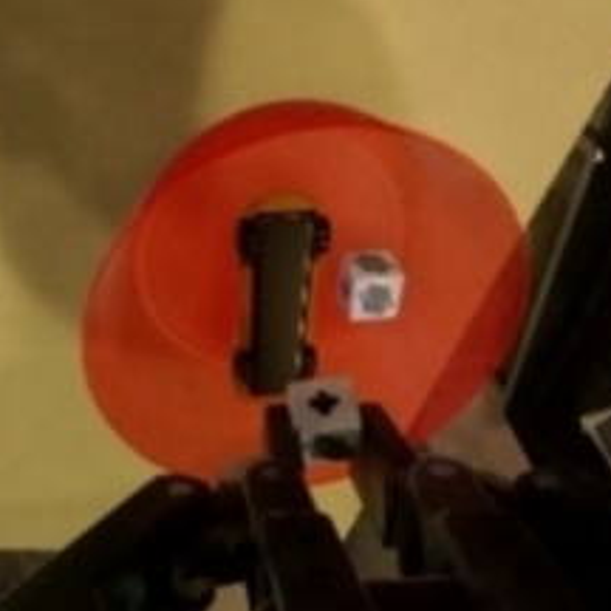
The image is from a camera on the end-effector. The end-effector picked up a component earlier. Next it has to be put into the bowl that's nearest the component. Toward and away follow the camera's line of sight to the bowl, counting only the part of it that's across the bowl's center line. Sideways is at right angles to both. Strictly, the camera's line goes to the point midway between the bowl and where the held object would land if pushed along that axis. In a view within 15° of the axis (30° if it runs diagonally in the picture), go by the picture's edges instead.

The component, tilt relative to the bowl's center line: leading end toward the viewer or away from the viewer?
toward
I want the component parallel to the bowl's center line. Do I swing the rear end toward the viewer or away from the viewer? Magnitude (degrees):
toward, 8 deg
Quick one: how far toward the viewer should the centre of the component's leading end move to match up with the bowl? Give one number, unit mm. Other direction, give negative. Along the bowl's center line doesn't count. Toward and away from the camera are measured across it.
0.3
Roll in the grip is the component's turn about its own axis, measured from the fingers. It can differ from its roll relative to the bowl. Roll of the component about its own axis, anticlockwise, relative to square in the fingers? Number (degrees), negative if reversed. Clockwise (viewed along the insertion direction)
9
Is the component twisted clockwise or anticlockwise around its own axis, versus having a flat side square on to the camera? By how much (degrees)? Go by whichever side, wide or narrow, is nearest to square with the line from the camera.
clockwise, 4 deg
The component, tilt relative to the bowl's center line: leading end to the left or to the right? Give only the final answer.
right
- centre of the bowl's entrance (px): [302, 353]
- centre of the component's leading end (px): [319, 396]
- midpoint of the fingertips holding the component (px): [320, 437]
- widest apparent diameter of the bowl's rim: 450 px
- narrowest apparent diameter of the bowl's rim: 340 px
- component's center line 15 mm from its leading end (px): [326, 445]
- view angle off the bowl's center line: 42 deg
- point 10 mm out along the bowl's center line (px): [310, 377]
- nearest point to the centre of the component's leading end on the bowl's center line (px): [316, 396]
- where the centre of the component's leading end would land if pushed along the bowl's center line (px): [305, 353]
